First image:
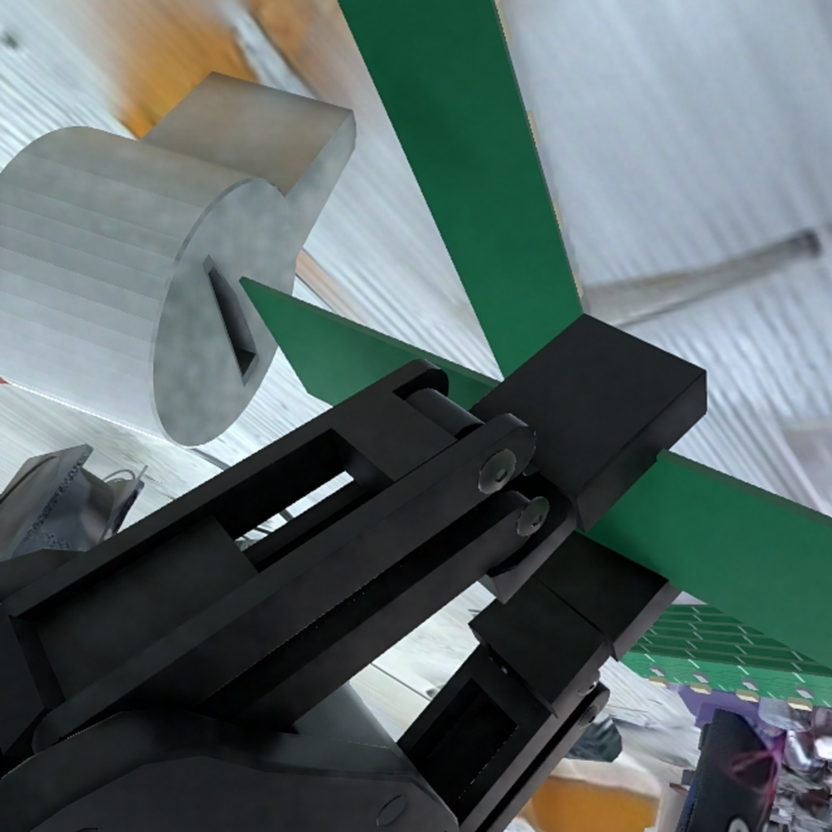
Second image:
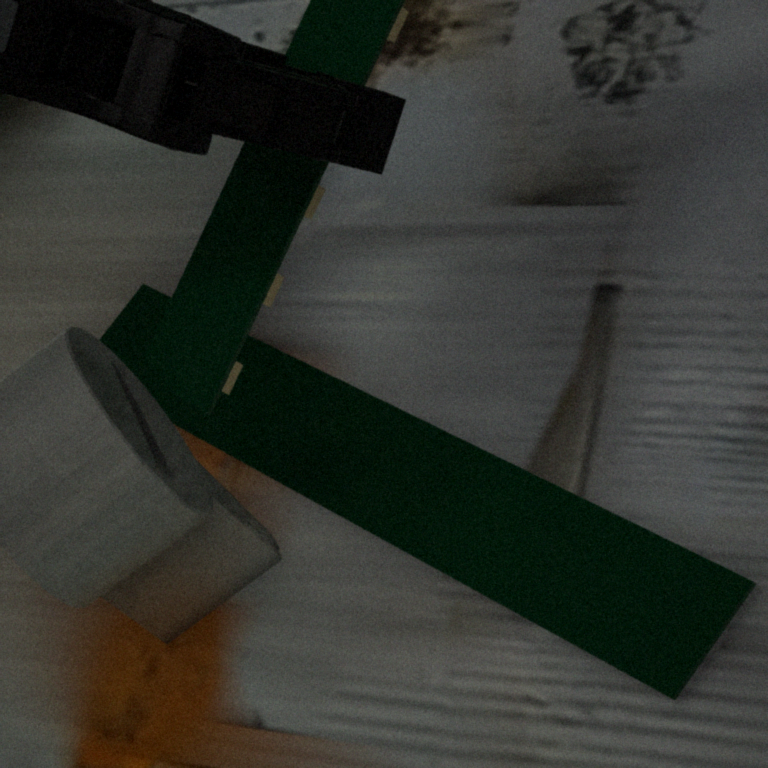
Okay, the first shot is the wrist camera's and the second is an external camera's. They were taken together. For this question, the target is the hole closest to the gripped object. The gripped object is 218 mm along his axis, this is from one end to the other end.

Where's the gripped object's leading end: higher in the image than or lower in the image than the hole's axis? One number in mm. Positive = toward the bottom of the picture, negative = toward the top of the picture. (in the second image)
0

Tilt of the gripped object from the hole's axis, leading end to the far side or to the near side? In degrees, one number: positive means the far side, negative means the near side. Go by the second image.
-4.3

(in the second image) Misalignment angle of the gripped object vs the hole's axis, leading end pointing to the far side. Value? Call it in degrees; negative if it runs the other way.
-4.3

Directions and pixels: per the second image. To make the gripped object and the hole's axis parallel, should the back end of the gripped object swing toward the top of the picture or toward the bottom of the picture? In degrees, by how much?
down, 27.8 degrees

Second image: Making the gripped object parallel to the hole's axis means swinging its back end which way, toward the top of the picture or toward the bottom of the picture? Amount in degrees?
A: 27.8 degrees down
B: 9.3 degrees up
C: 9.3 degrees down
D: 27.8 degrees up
A

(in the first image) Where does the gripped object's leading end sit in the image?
(280, 335)

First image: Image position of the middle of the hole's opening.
(234, 318)

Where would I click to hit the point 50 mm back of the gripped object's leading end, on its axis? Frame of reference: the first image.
(480, 429)

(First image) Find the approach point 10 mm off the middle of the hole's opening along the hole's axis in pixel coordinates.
(281, 334)

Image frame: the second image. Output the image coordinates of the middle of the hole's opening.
(141, 419)

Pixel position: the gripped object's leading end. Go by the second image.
(176, 394)

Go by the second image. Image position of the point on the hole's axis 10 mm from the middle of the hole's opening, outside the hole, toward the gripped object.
(176, 393)

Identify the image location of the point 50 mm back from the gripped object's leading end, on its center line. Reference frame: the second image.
(268, 197)

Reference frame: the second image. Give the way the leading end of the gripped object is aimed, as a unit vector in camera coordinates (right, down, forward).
[-0.43, 0.90, 0.06]

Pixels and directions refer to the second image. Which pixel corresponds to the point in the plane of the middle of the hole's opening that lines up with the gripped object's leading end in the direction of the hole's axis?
(142, 420)

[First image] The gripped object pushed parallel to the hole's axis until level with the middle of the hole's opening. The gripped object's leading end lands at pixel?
(235, 320)

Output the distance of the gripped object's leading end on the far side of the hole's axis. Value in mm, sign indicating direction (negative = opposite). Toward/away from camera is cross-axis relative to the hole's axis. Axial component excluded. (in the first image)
0
